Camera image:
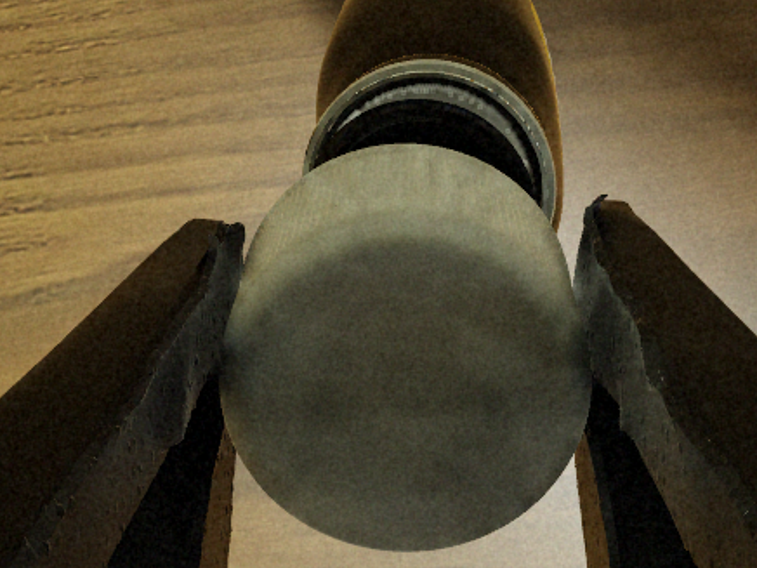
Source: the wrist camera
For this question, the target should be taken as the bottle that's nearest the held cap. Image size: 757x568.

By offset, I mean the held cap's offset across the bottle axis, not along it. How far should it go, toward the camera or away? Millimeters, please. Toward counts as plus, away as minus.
+3.6 mm
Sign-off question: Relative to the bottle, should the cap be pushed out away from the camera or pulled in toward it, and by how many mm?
In toward the camera, 3.6 mm
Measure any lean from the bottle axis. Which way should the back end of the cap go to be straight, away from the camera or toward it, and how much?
Toward the camera, 5 degrees.
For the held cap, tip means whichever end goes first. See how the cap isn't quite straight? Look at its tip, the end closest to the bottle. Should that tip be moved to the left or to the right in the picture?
Right
